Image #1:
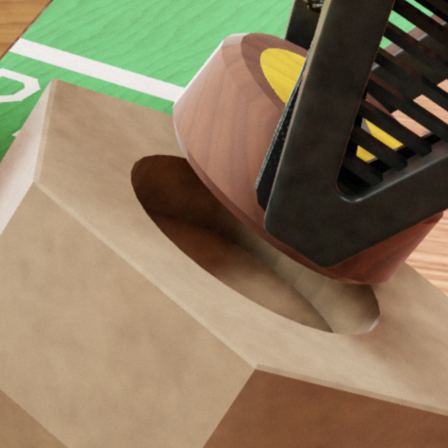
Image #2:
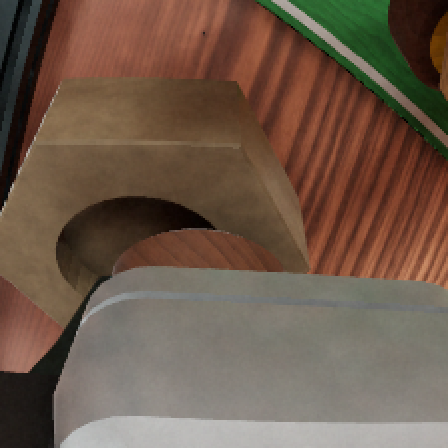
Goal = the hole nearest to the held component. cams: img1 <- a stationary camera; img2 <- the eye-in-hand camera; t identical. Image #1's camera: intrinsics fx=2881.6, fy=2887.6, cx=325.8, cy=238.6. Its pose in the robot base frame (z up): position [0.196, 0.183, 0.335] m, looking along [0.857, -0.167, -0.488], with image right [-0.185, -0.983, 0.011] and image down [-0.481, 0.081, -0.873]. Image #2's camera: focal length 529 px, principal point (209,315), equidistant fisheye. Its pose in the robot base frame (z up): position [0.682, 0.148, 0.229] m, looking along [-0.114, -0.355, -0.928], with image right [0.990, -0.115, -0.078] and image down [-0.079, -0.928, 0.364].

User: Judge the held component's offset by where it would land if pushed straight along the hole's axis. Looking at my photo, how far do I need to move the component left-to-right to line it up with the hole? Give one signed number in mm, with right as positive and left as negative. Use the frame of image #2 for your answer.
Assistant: -17.6 mm

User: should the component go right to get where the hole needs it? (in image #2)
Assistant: no

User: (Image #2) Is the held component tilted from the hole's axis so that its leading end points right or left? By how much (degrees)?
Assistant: Right, 1°

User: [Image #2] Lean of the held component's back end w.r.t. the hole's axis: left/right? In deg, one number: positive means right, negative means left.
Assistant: -1

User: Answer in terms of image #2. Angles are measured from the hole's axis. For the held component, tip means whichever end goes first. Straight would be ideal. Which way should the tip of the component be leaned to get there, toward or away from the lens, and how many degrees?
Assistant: Away from the lens, 6°

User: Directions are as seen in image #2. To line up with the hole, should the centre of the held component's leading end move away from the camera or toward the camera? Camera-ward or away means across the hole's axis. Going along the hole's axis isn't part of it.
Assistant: Toward
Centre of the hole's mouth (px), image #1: (256,242)
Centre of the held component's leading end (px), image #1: (276,197)
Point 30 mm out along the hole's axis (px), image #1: (343,110)
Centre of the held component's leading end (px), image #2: (200,279)
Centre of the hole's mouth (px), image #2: (142,264)
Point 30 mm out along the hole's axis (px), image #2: (132,347)
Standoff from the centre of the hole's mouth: 3.4 mm
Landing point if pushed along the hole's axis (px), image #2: (200,271)
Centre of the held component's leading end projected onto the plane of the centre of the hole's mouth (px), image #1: (267,211)
